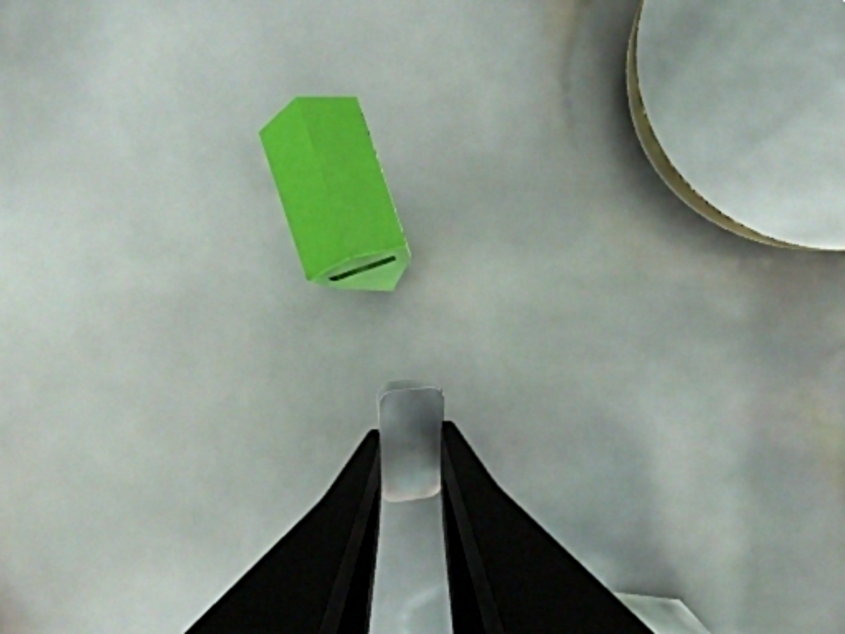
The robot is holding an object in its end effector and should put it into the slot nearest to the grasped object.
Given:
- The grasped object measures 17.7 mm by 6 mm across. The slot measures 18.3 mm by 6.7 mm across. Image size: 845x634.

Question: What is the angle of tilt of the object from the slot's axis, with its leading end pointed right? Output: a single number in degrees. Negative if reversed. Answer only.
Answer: +16
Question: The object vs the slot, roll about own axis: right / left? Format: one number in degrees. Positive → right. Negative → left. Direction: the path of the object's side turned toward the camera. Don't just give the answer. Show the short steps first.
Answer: Across its leading end, its midline runs from [380, 386] to [439, 381]
Matched to the slot, that would run from [380, 383] to [440, 383]
So it's rolled about 10° right
Final answer: +10
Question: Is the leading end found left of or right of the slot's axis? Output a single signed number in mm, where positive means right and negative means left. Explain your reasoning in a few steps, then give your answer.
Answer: Leading end at [410, 383], slot at [363, 268]
Gap along the axis ≈ 33.0 mm
Pushed straight in, it lands at [371, 266]
Its miss has a component of 8.4 px right
Scale that way ≈ 3.75 px/mm
Offset = 8.4 / 3.75 = 2.2 mm
Final answer: +2.2
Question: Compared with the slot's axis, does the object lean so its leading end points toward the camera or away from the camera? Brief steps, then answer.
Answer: If it were straight, the object would be seen about 96° from end-on
It's seen about 119° from end-on
Its rear end leans 119 - 96 = 23° away from the camera, so its leading end points toward the camera
Final answer: toward
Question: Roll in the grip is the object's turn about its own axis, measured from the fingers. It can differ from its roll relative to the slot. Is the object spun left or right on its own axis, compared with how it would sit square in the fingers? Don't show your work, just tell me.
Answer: right
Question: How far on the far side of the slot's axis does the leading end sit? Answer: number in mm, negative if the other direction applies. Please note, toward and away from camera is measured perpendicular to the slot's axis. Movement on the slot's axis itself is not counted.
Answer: -0.4
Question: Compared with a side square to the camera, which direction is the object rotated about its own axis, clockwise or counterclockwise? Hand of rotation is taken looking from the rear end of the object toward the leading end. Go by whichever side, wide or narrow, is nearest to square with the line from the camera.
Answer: clockwise
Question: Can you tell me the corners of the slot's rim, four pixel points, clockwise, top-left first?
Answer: [327, 278], [393, 255], [396, 259], [334, 281]
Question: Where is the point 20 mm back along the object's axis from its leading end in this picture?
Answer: [410, 447]
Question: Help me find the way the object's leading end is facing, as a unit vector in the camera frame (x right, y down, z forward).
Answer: [0.01, -0.95, -0.32]
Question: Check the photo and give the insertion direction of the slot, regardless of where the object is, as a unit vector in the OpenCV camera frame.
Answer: [-0.32, -0.95, 0.04]
